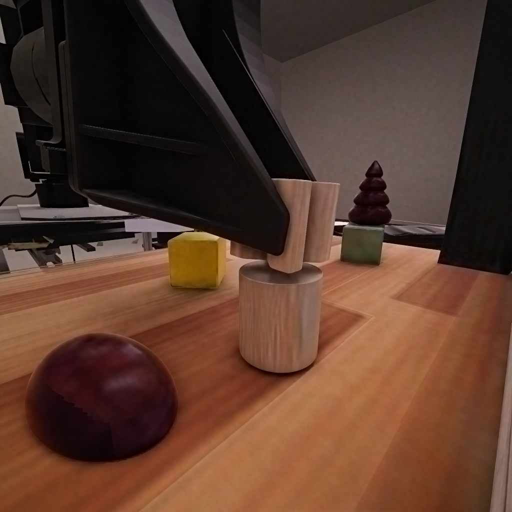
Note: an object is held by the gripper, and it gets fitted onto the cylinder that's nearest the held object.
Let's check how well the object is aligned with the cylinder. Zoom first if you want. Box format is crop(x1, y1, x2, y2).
crop(210, 160, 370, 320)
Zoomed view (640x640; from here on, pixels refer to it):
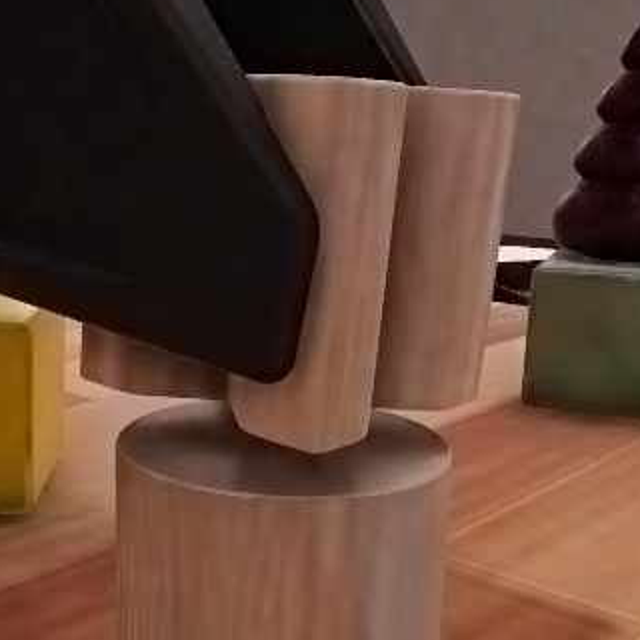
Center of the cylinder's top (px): [281, 438]
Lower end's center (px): [280, 388]
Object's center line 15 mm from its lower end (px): [296, 209]
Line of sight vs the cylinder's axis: 73°
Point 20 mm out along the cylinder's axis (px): [290, 199]
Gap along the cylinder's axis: 4.2 mm
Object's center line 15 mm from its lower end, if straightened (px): [286, 208]
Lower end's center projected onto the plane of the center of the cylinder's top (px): [278, 436]

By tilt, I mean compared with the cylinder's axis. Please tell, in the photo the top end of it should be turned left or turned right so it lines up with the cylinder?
left

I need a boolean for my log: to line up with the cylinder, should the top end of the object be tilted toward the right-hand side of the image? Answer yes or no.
no
